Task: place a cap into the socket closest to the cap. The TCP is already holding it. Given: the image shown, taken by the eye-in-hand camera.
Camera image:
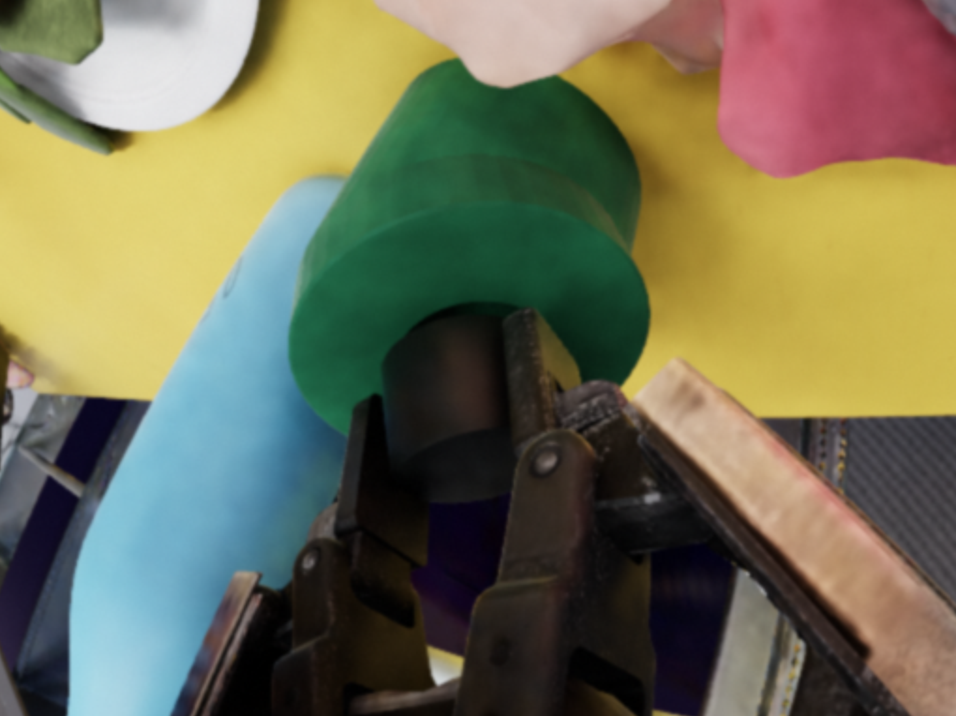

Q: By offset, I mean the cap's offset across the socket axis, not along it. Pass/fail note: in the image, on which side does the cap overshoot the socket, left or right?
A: Left
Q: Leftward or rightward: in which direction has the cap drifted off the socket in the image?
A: Leftward
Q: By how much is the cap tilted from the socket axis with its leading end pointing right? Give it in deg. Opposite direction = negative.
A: -3
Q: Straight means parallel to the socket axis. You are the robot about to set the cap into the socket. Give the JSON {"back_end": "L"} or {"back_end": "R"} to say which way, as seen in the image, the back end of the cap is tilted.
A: {"back_end": "R"}
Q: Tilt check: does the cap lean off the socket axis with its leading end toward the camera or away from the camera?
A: toward
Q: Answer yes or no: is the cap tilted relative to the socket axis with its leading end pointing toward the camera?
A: yes
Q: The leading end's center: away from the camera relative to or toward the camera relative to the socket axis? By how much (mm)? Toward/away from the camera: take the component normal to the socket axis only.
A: 3 mm toward
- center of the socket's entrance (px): (474, 360)
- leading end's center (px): (459, 365)
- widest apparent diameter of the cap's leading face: 159 px
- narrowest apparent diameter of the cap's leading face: 89 px
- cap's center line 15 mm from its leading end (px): (471, 420)
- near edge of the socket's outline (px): (465, 302)
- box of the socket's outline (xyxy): [395, 301, 551, 408]
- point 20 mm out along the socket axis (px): (485, 426)
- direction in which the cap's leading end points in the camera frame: [-0.19, -0.81, 0.56]
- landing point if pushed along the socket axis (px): (457, 353)
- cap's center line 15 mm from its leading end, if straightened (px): (466, 416)
